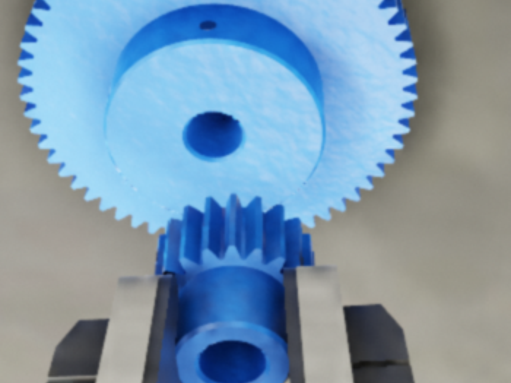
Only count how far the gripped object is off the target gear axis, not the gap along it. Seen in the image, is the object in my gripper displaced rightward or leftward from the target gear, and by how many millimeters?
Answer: Rightward, 4.1 mm
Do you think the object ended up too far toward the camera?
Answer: No
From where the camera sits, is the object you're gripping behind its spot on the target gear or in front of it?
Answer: Behind
